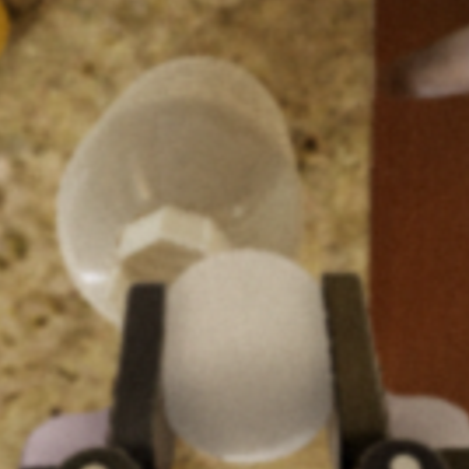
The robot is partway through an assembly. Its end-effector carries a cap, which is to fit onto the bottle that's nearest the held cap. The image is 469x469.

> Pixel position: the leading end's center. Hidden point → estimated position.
x=245, y=317
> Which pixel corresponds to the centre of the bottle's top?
x=166, y=293
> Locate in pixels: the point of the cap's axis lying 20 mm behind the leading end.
x=247, y=397
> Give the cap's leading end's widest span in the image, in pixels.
165 px
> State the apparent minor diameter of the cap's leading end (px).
132 px
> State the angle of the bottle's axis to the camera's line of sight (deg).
20°
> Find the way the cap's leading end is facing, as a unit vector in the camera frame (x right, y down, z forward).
[-0.01, -0.45, 0.89]
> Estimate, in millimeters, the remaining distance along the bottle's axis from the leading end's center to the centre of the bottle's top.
6 mm
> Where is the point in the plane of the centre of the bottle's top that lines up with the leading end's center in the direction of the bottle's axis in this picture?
x=245, y=304
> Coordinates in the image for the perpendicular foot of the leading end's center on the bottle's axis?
x=164, y=306
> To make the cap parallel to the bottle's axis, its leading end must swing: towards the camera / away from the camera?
away
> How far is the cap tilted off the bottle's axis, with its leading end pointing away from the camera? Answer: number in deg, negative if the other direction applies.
-17
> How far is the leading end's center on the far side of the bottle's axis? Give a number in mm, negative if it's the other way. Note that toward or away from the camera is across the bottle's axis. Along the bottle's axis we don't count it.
+1
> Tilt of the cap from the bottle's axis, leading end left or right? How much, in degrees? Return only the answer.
left, 2°
